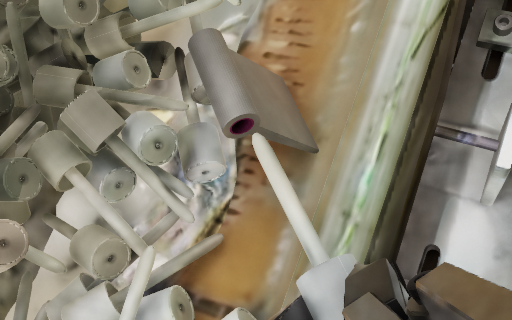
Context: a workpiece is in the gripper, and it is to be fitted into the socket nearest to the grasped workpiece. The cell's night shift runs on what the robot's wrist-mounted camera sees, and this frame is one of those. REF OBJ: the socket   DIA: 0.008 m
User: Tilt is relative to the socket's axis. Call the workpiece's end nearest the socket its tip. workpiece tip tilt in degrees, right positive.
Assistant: -3

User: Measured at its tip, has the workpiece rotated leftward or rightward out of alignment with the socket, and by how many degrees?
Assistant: Leftward, 3°

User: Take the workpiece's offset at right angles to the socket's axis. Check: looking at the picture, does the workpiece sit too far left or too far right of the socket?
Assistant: Too far right

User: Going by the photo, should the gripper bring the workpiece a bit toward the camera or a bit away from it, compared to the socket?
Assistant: A bit away from the camera, 1.8 mm.

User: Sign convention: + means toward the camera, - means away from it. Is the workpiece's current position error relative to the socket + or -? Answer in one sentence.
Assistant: The error is +.

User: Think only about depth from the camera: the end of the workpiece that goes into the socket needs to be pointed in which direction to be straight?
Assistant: Away from the camera
